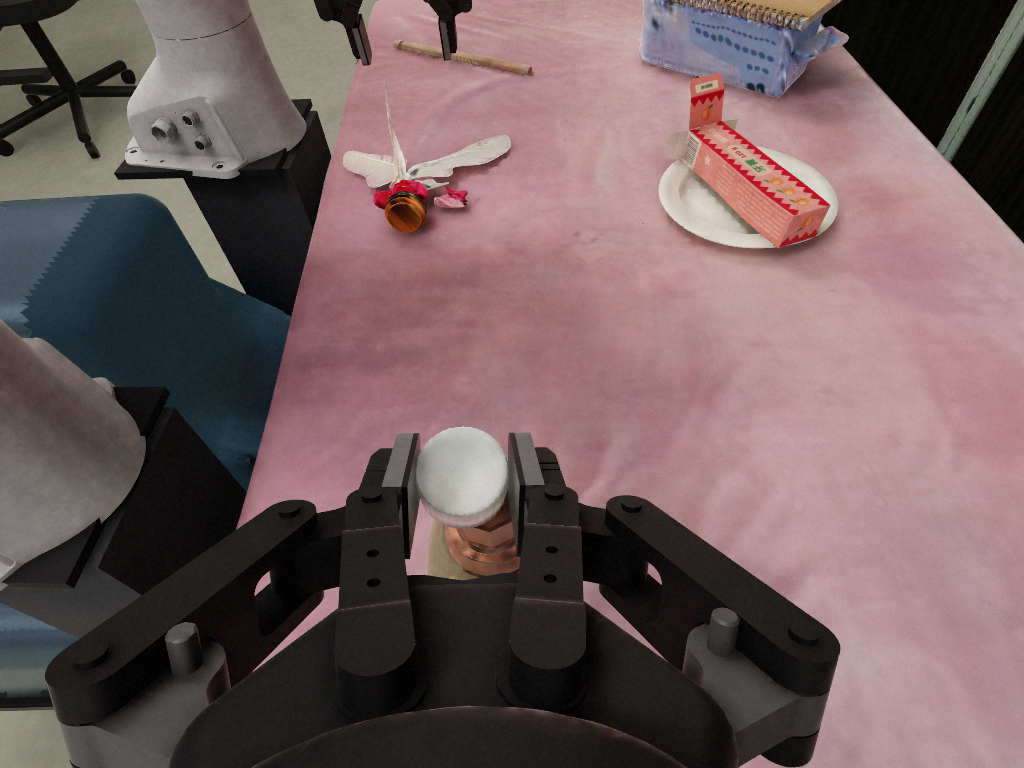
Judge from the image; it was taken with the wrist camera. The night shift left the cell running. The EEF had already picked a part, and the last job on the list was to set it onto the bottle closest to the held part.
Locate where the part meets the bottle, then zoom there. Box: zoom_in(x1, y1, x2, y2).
zoom_in(380, 400, 590, 610)
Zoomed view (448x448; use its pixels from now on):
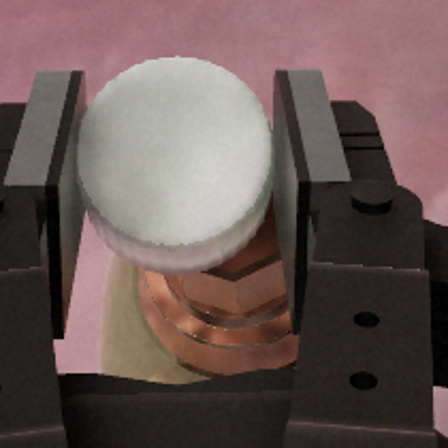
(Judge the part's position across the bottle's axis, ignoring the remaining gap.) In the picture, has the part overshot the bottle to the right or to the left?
It has overshot to the left.
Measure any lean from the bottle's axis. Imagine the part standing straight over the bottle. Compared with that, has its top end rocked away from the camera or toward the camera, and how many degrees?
Toward the camera, 14 degrees.
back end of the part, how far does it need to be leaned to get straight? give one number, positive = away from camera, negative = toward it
+14°
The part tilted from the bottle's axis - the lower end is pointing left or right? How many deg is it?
left, 3°
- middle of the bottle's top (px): (230, 211)
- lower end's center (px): (178, 179)
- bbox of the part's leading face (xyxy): [82, 89, 273, 275]
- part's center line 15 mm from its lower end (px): (175, 150)
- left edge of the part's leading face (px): (83, 200)
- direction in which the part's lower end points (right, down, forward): [-0.05, 0.43, 0.90]
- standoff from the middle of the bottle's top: 10.9 mm
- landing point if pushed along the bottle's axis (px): (186, 213)
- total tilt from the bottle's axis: 14°
